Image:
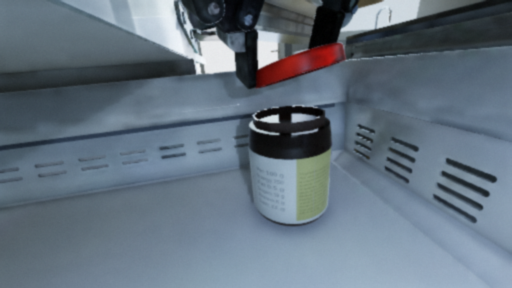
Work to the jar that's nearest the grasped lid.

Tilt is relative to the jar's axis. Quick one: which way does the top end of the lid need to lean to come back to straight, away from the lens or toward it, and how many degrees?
Toward the lens, 5°
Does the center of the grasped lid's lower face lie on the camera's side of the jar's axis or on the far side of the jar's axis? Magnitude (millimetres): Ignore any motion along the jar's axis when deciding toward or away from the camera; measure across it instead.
Hard to tell from this view: probably between 13.0 mm to the camera's side and 2.0 mm to the far side. I'd look again from closer, or from another side.
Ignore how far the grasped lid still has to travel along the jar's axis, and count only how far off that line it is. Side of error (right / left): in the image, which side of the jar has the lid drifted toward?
Right
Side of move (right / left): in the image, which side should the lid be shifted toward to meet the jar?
Left
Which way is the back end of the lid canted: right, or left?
It's canted left.
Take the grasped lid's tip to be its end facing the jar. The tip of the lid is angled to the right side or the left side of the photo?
It is angled to the right side.
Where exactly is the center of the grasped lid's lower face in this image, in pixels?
(298, 75)
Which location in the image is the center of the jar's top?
(288, 112)
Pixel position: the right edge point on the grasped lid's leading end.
(344, 60)
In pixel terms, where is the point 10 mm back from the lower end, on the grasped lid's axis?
(294, 61)
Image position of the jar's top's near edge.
(287, 122)
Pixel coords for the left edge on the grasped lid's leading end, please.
(256, 89)
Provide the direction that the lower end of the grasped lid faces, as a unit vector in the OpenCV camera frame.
[0.29, 0.93, 0.24]
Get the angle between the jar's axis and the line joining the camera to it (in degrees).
77 degrees
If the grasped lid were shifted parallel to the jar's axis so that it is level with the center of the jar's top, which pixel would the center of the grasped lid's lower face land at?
(297, 113)
